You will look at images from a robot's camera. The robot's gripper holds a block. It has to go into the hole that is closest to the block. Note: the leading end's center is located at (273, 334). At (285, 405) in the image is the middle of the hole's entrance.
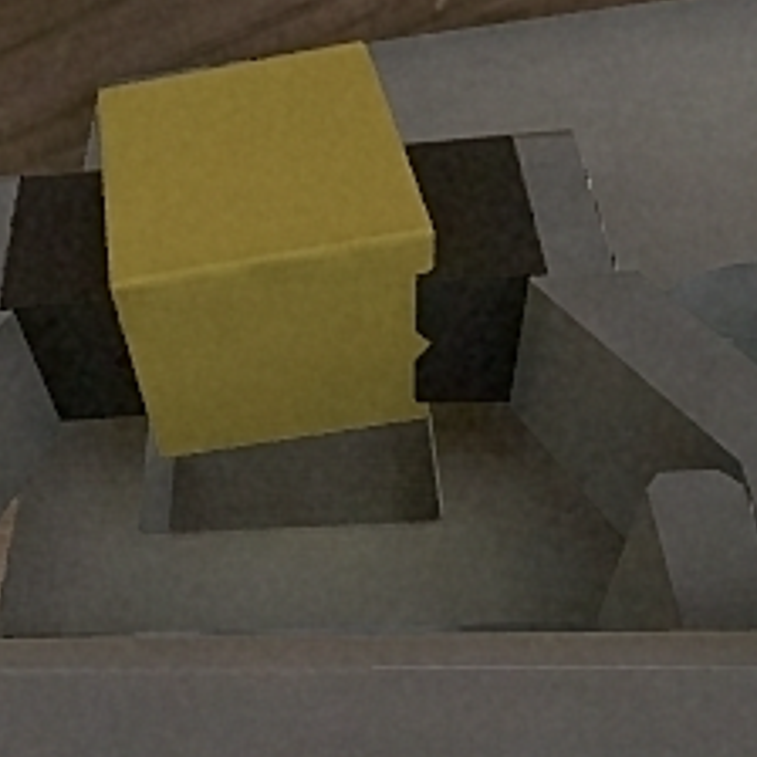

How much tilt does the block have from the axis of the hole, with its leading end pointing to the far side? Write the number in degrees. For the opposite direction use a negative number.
5
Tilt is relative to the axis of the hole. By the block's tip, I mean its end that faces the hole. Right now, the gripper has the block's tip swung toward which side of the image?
Left
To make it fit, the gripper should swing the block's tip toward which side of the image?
Right
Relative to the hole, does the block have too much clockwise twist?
No.
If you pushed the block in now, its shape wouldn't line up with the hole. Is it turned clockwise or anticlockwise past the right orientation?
It's turned anticlockwise past it.
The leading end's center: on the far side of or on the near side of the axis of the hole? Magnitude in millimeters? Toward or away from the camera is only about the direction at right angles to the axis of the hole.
1.8 mm to the far side
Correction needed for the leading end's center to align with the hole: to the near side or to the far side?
Near side
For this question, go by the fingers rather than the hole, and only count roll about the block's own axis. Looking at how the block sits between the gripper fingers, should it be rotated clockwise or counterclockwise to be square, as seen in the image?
Clockwise
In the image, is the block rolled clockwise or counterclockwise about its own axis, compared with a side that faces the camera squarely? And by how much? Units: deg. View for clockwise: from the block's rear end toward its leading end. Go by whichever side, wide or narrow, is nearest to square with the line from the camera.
3° counterclockwise
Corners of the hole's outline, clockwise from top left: (159, 315), (414, 292), (445, 521), (137, 534)
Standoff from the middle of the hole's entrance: 8.9 mm
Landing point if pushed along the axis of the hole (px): (285, 391)
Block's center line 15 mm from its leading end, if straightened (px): (248, 223)
